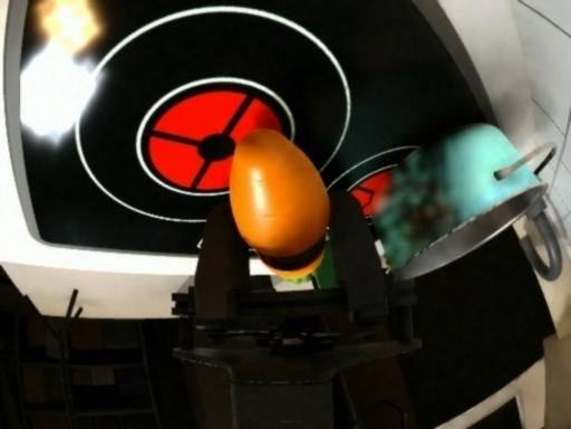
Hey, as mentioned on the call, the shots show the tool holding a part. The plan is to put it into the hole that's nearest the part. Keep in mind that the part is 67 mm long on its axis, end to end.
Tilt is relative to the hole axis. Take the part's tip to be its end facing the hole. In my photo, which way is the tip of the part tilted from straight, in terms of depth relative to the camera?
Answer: Away from the camera
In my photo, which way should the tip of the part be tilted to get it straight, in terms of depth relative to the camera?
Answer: Toward the camera
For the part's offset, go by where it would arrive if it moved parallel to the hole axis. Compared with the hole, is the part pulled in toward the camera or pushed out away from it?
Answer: Pulled in
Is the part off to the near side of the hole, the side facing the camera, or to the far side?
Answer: near
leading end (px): (290, 231)
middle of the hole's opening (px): (289, 236)
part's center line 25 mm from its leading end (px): (282, 208)
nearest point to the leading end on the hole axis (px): (285, 228)
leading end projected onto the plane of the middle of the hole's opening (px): (293, 239)
